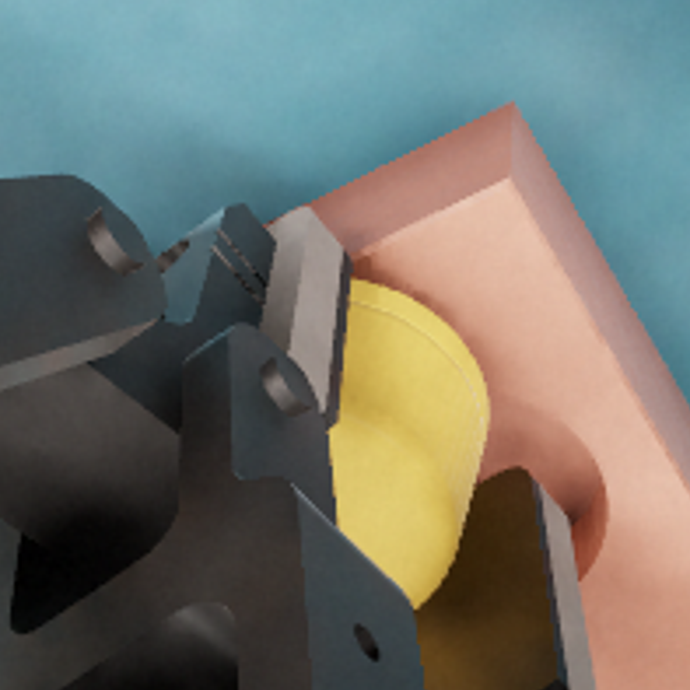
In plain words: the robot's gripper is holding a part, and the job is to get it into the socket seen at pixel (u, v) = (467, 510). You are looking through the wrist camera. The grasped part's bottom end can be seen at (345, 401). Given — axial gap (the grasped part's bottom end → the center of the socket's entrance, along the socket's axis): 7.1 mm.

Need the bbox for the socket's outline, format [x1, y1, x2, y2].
[328, 388, 608, 624]
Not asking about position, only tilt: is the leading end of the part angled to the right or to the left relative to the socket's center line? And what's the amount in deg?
5° right
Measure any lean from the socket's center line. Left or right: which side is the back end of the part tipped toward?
Left
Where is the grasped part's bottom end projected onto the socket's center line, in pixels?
(464, 547)
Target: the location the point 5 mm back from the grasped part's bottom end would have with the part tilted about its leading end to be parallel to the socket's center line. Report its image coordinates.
(340, 426)
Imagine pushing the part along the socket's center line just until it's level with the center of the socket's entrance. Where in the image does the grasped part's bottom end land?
(352, 367)
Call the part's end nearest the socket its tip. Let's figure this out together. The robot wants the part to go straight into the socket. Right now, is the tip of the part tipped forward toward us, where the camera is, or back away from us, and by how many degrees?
Forward toward us, 5 degrees.
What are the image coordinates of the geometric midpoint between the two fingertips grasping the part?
(356, 441)
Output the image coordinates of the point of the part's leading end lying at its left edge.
(205, 373)
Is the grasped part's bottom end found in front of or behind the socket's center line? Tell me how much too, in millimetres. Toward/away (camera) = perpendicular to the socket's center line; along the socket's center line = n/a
16.3 mm in front
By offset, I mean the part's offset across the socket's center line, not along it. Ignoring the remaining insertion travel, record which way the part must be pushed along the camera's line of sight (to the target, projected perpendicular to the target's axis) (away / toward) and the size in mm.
Away, 16.3 mm
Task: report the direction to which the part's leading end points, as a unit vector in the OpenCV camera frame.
[0.17, -0.46, 0.87]
